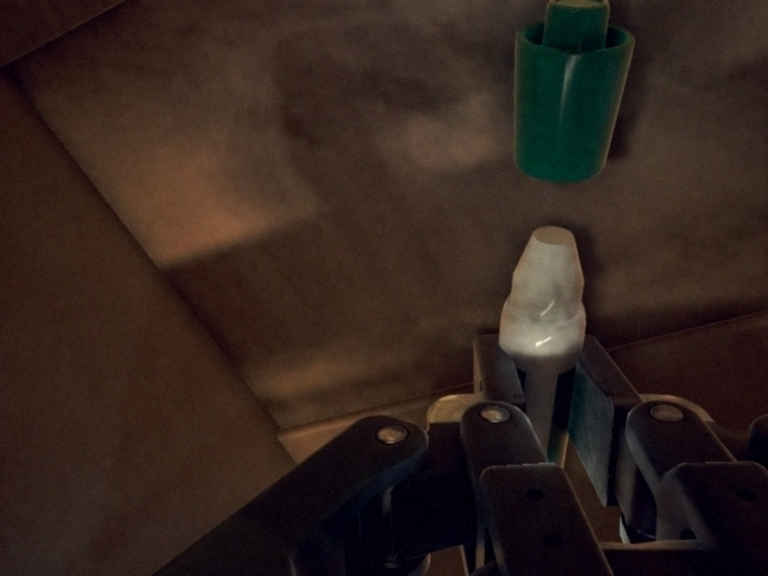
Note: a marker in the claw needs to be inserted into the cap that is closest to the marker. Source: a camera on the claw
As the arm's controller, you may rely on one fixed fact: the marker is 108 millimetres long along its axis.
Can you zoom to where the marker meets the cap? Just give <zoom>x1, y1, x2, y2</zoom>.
<zoom>398, 30, 768, 400</zoom>
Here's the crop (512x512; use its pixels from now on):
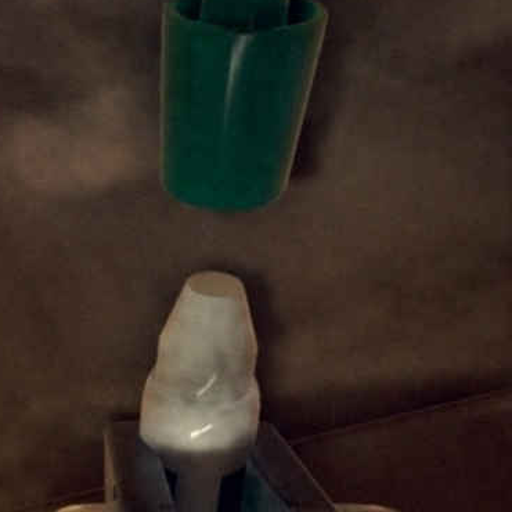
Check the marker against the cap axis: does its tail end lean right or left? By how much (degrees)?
0 degrees
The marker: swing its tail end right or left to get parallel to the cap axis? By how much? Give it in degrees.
0 degrees
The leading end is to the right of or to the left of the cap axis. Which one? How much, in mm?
0.8 mm right
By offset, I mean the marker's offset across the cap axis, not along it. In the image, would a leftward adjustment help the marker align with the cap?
Yes
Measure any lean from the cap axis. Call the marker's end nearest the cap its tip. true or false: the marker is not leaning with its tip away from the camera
false
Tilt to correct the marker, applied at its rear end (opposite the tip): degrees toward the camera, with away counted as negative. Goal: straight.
-3°
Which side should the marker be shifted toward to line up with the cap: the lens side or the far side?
the lens side
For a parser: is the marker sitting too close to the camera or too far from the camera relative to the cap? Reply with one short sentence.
It is too far from the camera.
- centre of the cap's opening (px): (222, 183)
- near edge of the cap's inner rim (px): (218, 208)
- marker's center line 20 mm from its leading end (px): (201, 398)
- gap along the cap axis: 16.9 mm
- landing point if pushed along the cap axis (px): (229, 175)
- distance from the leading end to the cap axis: 3.0 mm
